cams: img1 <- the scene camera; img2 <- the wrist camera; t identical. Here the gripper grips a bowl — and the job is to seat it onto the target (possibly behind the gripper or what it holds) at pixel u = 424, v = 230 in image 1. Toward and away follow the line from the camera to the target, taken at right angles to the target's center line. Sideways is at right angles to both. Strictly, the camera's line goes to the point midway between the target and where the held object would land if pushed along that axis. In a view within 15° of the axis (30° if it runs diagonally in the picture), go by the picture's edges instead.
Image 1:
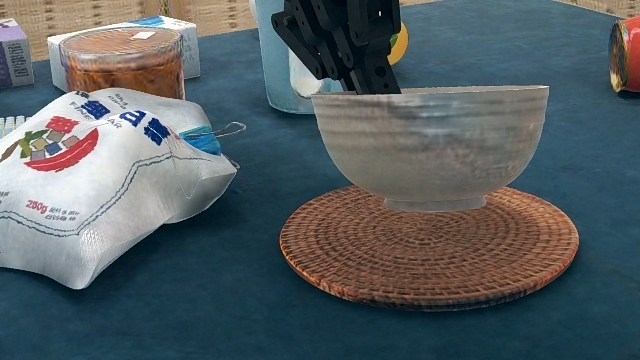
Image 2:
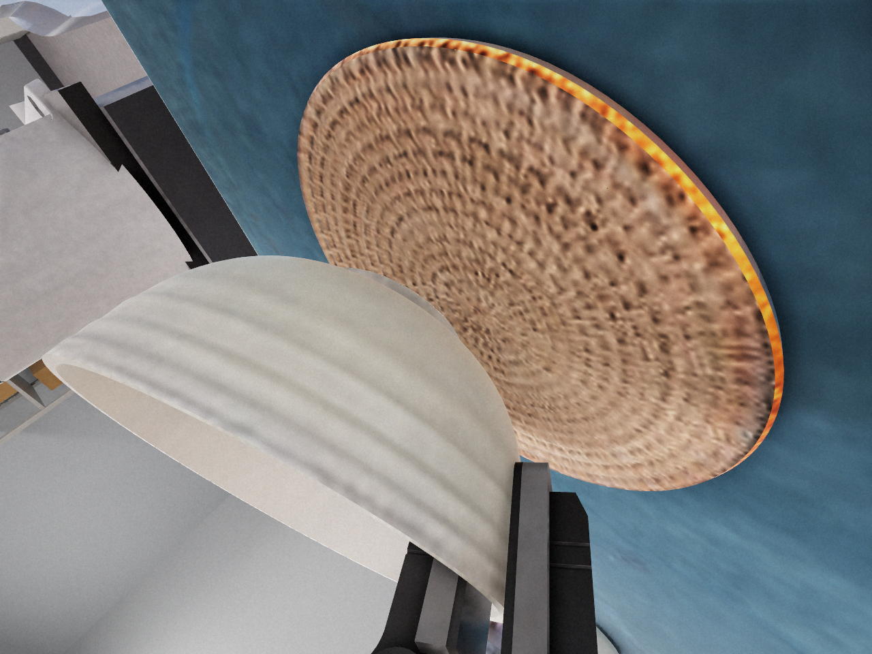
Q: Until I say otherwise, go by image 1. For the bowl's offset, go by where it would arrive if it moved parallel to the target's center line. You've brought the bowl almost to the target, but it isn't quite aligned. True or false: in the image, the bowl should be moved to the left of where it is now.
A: True
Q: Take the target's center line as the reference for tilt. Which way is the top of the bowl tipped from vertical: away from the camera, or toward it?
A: away
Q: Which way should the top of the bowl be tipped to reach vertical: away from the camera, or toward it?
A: toward
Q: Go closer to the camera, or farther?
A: Farther.
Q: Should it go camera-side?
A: No.
